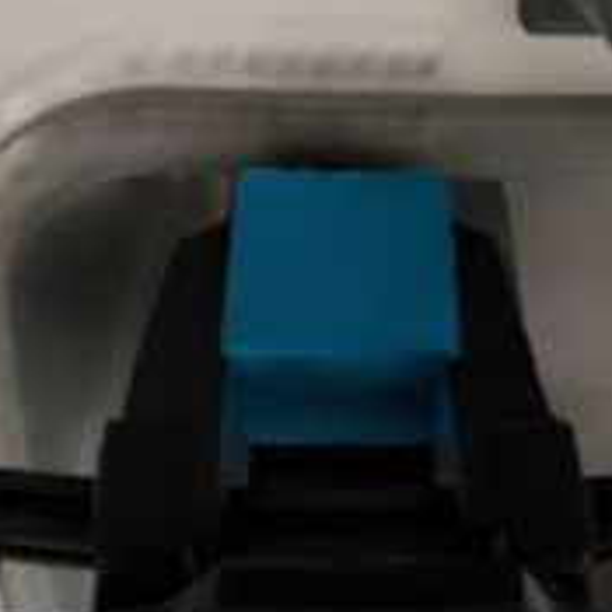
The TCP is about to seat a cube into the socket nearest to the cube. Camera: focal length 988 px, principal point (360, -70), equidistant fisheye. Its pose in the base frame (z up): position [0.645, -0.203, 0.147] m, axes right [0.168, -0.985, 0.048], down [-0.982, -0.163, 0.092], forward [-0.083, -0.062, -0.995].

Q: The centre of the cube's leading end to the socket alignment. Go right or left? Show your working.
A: Leading end at (336, 359), socket at (377, 382)
Gap along the axis ≈ 6.4 mm
Pushed straight in, it lands at (334, 380)
Its miss has a component of 42.8 px left
Scale that way ≈ 6.22 px/mm
Offset = 42.8 / 6.22 = 6.9 mm
So: Right
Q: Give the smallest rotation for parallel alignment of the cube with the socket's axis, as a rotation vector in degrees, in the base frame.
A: [0, 6, -1]
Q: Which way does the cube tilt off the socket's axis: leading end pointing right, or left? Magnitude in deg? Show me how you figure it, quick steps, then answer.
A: Leading end at (336, 359)
20 mm back along its center line: (342, 294)
If it were straight, that would be at (344, 283)
The difference has a component of 0.3 px left
At about 7.1 px/mm, that's 0.3 / 7.1 = 0.0 mm
Its rear end leans asin(0.0 / 20) = 0° that way
So: 0°
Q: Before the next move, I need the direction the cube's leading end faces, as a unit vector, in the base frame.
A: [-0.84, -0.11, -0.54]
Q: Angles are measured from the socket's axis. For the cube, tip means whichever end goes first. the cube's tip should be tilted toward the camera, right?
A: yes
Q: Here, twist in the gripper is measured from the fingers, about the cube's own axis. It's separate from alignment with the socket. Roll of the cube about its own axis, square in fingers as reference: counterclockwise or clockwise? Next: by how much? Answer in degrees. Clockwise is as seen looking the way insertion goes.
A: Clockwise, 2°
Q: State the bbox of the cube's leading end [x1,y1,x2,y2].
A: [232, 273, 437, 449]
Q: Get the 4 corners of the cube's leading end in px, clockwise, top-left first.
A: (246, 273), (429, 279), (437, 449), (232, 443)
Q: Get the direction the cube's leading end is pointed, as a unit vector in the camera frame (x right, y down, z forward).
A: [-0.06, 0.79, 0.61]
